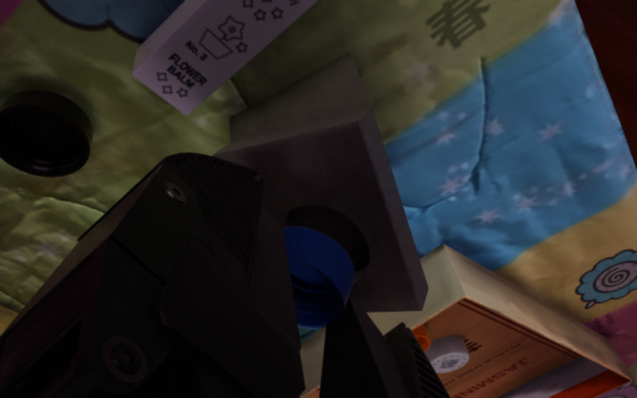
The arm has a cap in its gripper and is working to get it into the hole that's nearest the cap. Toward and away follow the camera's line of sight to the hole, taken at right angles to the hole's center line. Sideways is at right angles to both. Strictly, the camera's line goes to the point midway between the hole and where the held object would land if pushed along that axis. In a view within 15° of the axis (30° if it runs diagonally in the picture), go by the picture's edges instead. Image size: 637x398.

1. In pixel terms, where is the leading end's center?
[310, 260]
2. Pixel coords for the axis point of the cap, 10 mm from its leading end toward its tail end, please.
[298, 283]
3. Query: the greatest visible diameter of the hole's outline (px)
99
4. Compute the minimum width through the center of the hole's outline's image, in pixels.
75
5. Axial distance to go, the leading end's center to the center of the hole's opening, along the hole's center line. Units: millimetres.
10 mm
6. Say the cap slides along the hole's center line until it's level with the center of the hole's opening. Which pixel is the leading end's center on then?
[321, 242]
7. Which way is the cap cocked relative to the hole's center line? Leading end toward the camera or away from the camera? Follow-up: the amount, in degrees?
8° toward
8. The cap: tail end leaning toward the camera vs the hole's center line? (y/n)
No
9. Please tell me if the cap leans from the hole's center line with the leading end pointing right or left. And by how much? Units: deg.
5° left
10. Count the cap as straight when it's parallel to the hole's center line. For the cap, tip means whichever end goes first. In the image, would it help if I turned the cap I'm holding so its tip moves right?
Yes
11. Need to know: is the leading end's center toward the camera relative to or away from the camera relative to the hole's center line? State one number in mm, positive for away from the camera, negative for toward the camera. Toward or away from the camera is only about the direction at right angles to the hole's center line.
-2
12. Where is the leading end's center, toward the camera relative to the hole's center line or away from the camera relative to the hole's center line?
Toward
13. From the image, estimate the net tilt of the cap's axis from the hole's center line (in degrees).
10
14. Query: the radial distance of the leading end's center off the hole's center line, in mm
2
